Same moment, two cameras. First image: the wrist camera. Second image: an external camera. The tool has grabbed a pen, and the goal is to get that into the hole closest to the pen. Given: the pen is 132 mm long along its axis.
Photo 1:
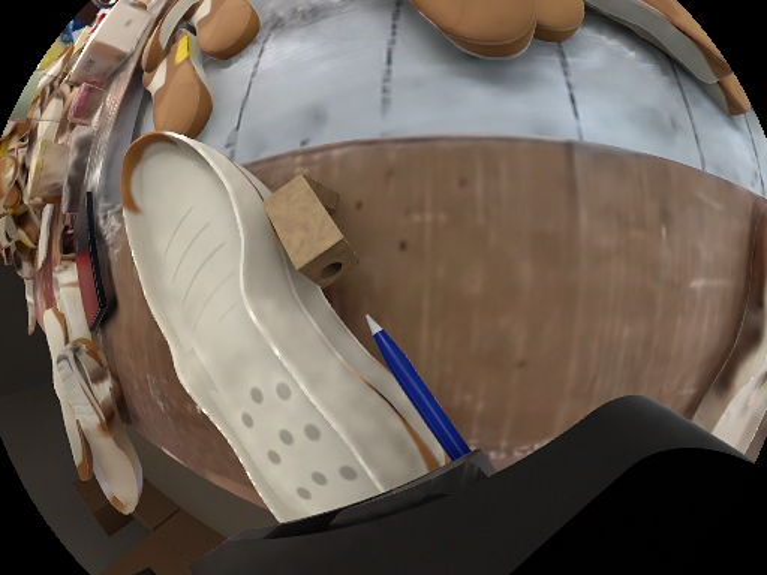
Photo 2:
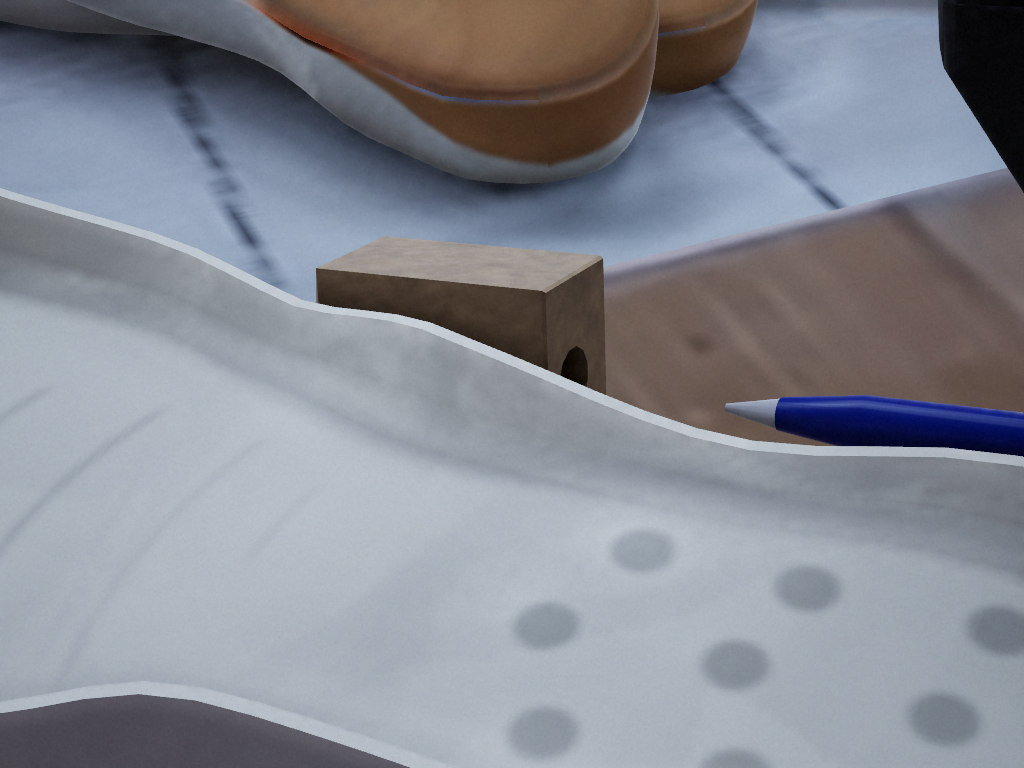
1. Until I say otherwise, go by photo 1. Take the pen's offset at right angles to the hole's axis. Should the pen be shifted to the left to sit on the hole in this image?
Yes
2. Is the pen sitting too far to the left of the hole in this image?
No
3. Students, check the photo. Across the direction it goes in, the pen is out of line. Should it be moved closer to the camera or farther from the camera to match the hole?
Closer
